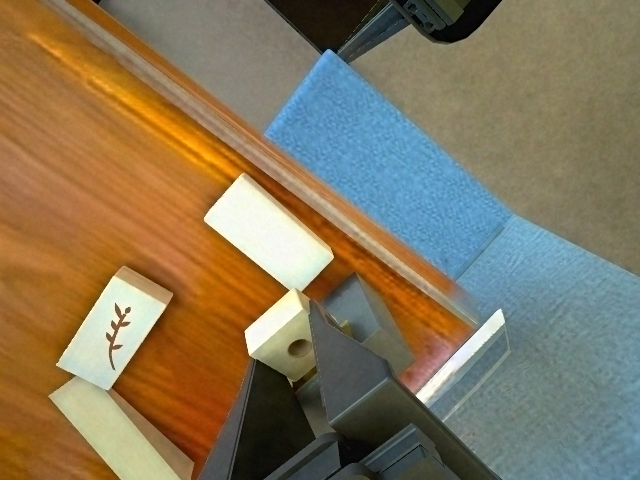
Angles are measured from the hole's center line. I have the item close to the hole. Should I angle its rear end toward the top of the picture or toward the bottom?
Top
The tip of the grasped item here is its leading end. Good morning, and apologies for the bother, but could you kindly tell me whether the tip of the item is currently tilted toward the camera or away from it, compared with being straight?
Away
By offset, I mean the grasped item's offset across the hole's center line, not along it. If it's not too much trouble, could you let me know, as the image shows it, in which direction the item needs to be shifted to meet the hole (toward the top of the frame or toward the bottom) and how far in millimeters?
Toward the bottom of the frame, 2.6 mm
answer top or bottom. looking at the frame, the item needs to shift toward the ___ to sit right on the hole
bottom
